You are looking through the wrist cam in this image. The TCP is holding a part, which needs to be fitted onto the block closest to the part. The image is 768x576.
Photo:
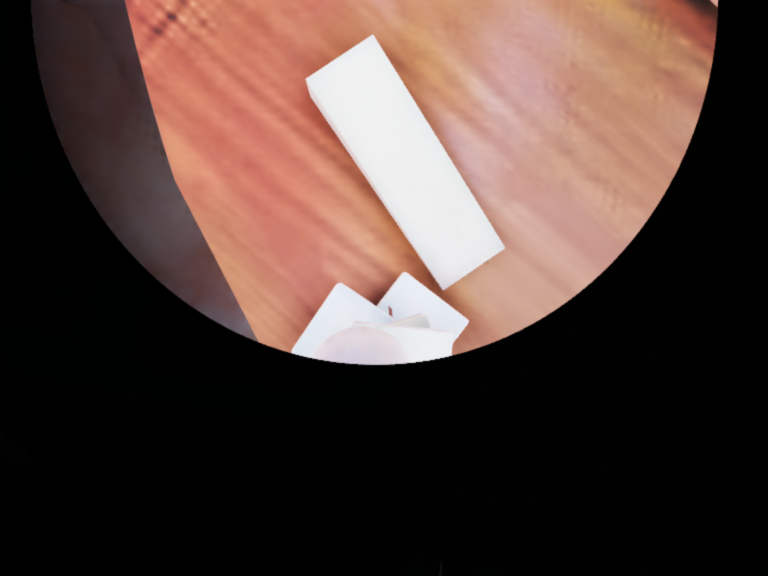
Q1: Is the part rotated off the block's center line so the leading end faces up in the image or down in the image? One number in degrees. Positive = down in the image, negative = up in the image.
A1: -3
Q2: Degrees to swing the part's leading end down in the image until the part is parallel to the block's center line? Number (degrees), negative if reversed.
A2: 3
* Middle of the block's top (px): (397, 379)
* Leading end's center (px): (361, 379)
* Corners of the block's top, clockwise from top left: (351, 321), (454, 332), (443, 437), (340, 427)
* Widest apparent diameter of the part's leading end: 109 px
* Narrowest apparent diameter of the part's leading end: 107 px
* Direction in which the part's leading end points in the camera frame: [-0.03, -0.04, 1.00]
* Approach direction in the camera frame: [-0.02, 0.02, 1.00]
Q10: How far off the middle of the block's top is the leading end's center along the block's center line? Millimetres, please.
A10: Unclear when looking along the axis: probably 0 to 18 mm. A look from the side would settle it.
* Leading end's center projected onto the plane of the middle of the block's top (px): (361, 378)
